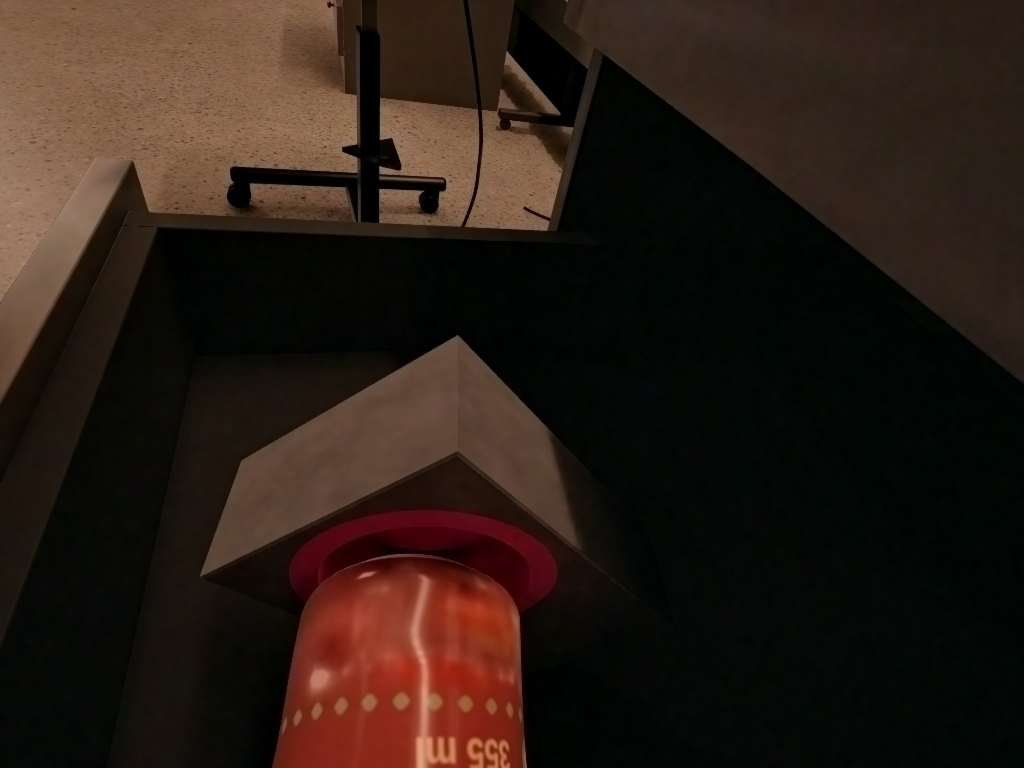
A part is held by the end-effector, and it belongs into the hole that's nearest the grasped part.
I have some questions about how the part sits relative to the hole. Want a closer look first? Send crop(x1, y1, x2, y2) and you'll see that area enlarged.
crop(190, 388, 570, 768)
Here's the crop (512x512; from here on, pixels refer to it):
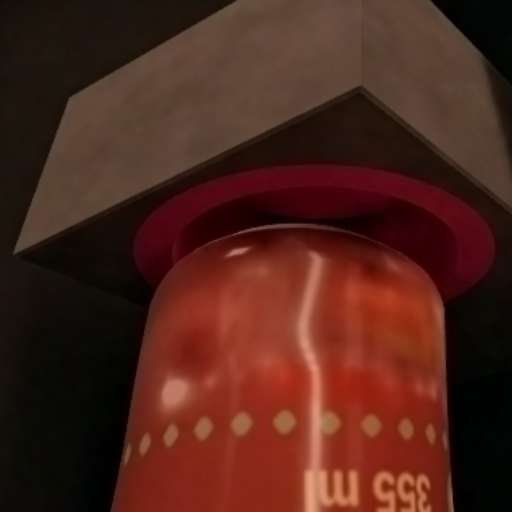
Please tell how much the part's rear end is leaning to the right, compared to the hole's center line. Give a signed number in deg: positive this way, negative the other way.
0
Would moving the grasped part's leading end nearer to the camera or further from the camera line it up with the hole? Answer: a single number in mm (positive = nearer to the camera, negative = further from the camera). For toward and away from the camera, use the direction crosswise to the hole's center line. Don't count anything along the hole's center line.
5.7
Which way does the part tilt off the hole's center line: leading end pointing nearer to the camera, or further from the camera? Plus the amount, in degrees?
0°
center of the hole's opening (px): (321, 260)
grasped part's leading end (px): (304, 272)
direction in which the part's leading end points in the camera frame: [-0.07, -0.70, 0.71]
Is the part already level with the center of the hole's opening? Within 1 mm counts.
yes
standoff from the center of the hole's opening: 0.1 mm
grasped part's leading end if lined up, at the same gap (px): (321, 261)
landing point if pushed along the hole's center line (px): (304, 271)
